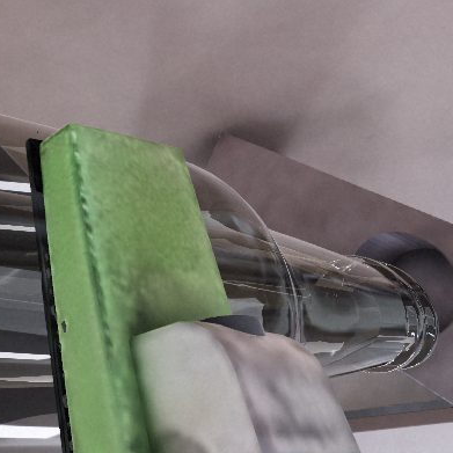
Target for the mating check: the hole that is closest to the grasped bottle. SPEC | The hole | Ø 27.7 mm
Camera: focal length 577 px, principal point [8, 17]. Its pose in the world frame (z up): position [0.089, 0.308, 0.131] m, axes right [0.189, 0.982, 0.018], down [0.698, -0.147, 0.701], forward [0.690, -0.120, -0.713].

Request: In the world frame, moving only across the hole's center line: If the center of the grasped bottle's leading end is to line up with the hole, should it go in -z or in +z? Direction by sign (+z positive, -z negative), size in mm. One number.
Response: -7.2
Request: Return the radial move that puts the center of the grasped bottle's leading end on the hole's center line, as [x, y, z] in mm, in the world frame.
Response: [-3.6, 4.1, -7.2]
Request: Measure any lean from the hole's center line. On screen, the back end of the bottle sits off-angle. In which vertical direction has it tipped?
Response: Down
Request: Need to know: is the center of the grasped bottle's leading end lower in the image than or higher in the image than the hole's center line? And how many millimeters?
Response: Lower, 9.0 mm
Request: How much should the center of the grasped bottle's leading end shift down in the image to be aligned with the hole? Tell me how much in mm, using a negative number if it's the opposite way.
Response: -9.0
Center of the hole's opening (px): [400, 283]
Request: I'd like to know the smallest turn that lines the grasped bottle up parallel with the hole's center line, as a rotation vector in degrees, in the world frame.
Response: [5, -6, -3]
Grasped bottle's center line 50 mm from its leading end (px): [278, 304]
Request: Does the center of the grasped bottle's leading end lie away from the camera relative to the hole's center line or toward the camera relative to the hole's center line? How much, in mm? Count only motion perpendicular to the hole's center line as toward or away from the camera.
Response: Toward, 0.5 mm
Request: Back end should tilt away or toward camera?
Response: away
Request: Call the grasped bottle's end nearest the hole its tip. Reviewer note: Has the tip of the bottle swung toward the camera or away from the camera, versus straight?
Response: The tip has swung 3° away from the camera.
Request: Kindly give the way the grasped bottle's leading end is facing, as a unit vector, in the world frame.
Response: [0.71, 0.70, -0.13]
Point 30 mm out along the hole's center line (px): [342, 256]
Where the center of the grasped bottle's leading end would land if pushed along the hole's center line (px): [394, 316]
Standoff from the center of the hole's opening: 4.5 mm
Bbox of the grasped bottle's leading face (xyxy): [337, 262, 441, 368]
